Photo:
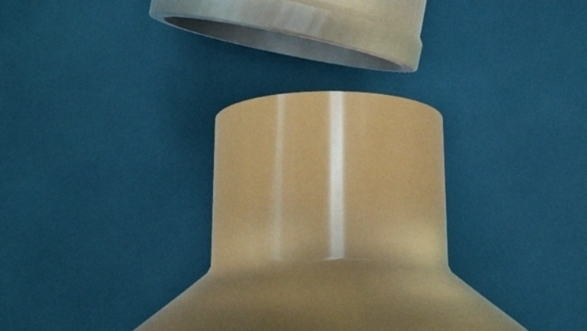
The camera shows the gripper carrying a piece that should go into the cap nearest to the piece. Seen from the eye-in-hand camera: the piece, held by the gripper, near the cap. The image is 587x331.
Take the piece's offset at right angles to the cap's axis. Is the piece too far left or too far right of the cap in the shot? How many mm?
Right, 9 mm
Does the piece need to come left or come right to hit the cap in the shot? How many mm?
Left, 9 mm
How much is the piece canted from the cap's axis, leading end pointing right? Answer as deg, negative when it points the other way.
-11
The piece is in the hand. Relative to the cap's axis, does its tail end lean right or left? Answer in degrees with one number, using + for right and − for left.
11
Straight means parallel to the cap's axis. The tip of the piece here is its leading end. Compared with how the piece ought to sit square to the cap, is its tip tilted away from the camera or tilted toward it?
Away from the camera
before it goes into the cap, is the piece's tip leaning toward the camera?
no
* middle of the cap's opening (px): (284, 44)
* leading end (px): (328, 122)
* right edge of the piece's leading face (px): (439, 124)
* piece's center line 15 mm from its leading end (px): (329, 222)
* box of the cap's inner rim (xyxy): [164, 16, 402, 70]
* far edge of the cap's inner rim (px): (286, 54)
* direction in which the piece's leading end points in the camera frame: [0.00, -0.97, 0.23]
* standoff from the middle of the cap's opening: 10 mm
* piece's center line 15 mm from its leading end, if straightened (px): (309, 220)
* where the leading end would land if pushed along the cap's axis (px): (342, 55)
